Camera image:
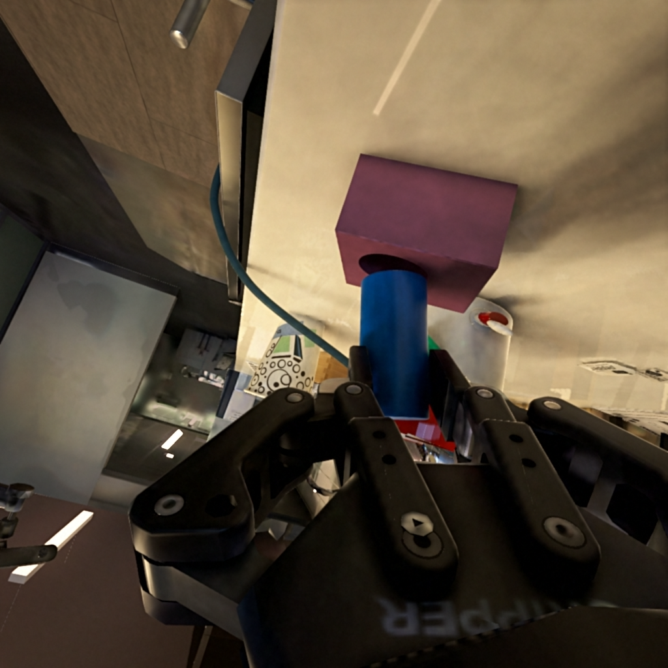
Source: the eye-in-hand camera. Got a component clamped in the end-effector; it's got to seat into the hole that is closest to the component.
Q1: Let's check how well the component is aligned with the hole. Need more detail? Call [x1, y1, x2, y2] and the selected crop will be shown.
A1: [260, 210, 530, 480]
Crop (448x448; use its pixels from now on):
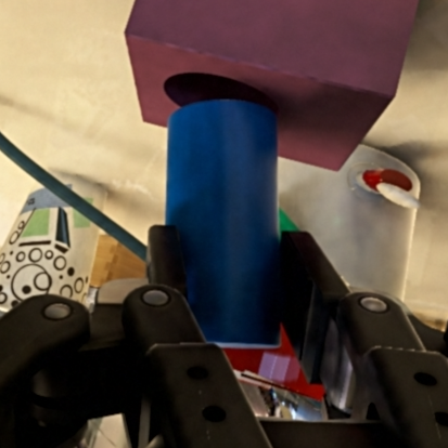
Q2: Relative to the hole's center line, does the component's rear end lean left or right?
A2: Right
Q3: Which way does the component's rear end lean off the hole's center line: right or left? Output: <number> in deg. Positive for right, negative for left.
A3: 15
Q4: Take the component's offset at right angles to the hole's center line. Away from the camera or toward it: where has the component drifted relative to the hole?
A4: Toward it
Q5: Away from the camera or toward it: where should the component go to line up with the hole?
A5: Away from it
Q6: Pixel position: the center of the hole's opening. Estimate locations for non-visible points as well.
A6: [220, 101]
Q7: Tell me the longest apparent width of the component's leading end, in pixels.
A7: 109 px
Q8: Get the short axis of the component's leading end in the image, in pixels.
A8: 40 px
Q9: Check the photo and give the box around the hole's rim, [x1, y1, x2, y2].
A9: [163, 72, 279, 126]
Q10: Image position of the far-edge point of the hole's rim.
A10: [214, 121]
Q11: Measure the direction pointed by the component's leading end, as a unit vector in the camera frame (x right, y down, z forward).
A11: [0.04, -0.97, 0.24]
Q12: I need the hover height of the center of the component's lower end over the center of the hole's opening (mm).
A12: 6 mm
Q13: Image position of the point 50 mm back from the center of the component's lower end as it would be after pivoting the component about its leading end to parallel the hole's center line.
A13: [170, 294]
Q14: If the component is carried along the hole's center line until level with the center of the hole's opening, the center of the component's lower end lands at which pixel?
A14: [227, 99]
